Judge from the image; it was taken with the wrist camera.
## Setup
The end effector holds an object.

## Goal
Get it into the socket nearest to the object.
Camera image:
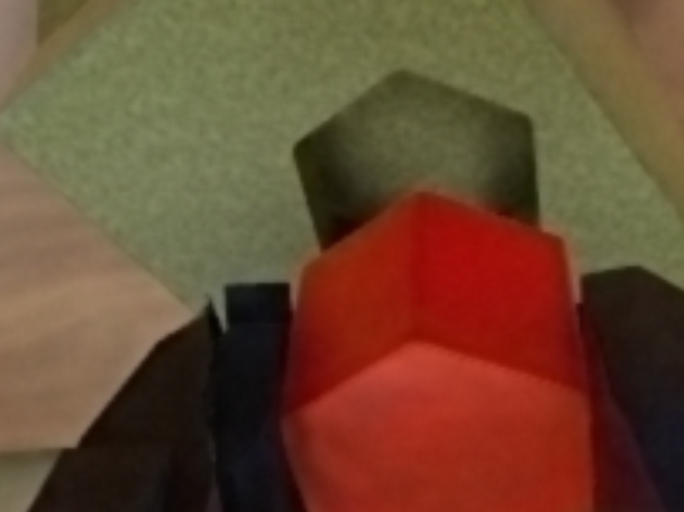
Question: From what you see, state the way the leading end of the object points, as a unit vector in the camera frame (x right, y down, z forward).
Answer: [0.02, -0.68, 0.74]

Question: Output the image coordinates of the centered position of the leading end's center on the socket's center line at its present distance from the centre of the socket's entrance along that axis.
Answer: (416, 299)

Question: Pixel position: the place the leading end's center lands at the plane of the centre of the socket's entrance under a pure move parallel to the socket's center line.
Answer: (442, 203)

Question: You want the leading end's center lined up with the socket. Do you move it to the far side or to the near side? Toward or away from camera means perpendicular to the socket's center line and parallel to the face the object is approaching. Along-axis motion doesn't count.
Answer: near side

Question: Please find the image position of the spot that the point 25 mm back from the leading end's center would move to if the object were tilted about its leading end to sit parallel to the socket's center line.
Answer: (440, 459)

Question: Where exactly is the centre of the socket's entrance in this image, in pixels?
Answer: (420, 191)

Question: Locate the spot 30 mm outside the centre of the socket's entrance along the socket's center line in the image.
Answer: (415, 329)

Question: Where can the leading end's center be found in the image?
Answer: (441, 312)

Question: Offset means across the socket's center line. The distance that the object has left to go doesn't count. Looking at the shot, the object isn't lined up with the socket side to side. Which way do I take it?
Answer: Left

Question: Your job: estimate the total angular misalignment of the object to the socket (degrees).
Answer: 1 degree
